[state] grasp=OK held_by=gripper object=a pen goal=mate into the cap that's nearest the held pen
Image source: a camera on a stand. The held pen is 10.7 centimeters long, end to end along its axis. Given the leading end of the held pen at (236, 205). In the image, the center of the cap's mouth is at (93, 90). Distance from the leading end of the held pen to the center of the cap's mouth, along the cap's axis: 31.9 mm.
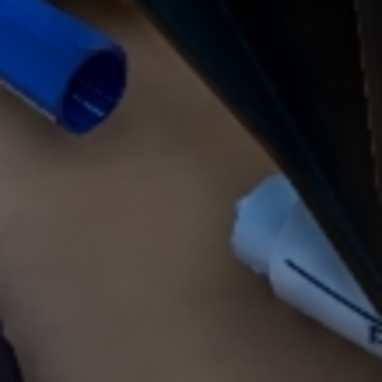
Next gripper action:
Tilt the pen's rear end 5° down in the image and 9° farther from the camera, pivoting on its leading end. Move the pen 2.9 mm up in the image and 1.3 mm closer to the camera. Then guide it straight in.
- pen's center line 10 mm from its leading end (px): (291, 233)
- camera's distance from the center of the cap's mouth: 14.7 cm
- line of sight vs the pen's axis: 58°
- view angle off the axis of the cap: 55°
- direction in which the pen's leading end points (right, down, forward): [-0.68, -0.34, 0.65]
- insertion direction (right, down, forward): [-0.71, -0.47, 0.53]
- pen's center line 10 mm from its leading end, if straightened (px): (291, 241)
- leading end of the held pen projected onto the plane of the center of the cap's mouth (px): (88, 107)
